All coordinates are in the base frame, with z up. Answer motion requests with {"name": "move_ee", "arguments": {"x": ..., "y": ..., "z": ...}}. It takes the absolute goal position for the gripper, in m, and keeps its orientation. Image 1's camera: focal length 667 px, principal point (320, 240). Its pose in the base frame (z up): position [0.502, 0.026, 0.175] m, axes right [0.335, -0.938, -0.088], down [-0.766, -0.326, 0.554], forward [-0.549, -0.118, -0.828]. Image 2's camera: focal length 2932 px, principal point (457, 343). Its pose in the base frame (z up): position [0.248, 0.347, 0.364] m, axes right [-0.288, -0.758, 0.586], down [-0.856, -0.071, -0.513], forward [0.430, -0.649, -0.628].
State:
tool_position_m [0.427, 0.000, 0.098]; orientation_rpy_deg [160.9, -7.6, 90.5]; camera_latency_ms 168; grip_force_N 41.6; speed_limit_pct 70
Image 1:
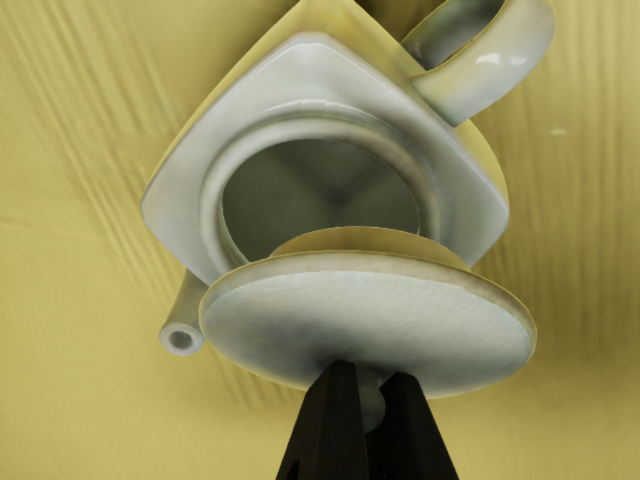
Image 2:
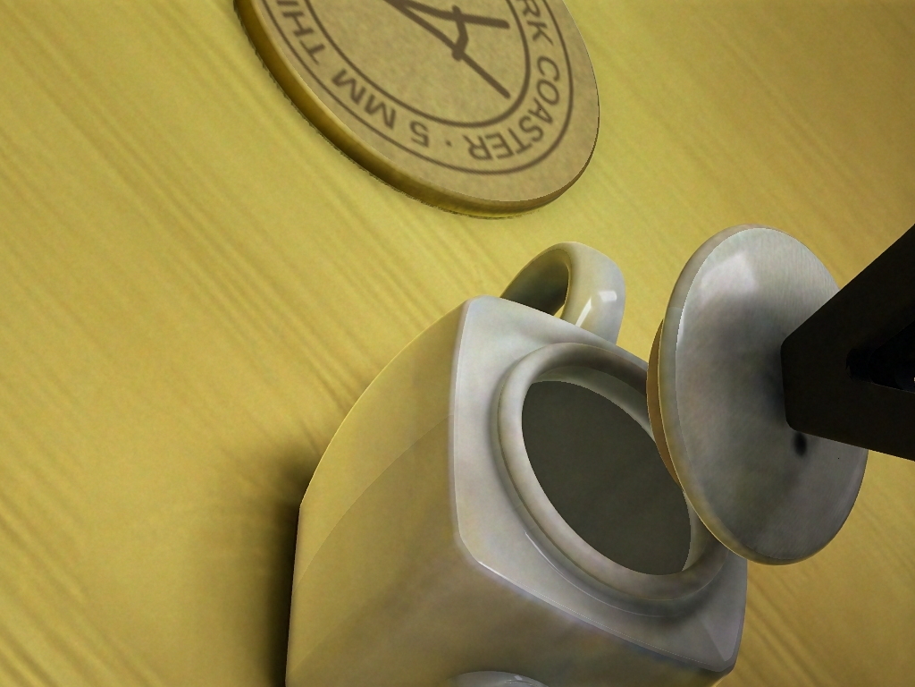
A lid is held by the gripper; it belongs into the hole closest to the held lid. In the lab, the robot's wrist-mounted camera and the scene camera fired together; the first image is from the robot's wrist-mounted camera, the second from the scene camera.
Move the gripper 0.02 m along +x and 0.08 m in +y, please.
{"name": "move_ee", "arguments": {"x": 0.447, "y": 0.080, "z": 0.098}}
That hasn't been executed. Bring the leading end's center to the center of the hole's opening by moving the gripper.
{"name": "move_ee", "arguments": {"x": 0.423, "y": 0.010, "z": 0.083}}
